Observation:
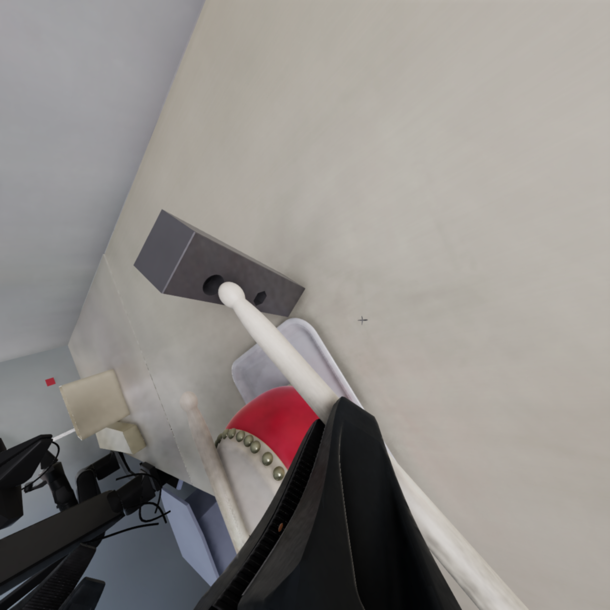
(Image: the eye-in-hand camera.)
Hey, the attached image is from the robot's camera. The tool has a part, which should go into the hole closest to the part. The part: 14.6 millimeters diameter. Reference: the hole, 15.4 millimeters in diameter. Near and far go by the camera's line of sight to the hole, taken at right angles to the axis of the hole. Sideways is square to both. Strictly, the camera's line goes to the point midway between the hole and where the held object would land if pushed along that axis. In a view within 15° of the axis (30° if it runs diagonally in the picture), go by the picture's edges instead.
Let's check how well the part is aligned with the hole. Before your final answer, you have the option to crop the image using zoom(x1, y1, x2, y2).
zoom(170, 250, 280, 360)
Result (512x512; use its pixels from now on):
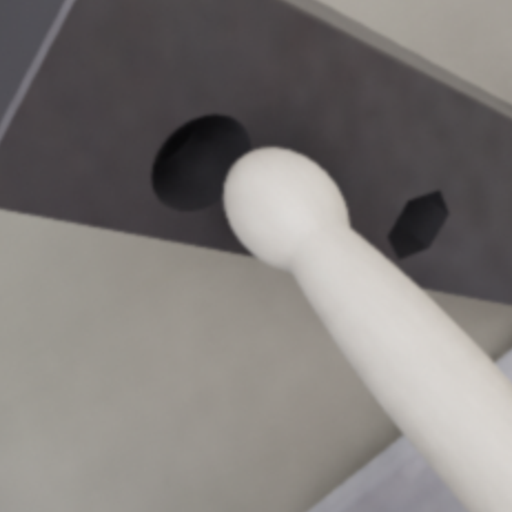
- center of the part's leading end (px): [246, 162]
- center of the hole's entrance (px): [203, 163]
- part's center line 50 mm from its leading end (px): [471, 424]
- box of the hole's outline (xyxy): [151, 114, 250, 211]
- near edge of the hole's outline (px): [168, 137]
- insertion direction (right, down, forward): [-0.75, -0.51, 0.41]
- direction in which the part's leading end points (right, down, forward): [-0.67, -0.68, 0.29]
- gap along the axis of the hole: 0.58 cm
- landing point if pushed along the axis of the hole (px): [221, 143]
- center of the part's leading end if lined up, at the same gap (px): [227, 183]
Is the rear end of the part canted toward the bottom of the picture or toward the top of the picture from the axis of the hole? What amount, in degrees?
down, 9 degrees
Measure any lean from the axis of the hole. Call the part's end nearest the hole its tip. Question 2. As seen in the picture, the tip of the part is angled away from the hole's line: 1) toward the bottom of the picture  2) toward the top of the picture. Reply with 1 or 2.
2
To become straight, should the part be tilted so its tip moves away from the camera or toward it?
It should be tilted so its tip moves away from the camera.
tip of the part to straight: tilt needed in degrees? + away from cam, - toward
+9°
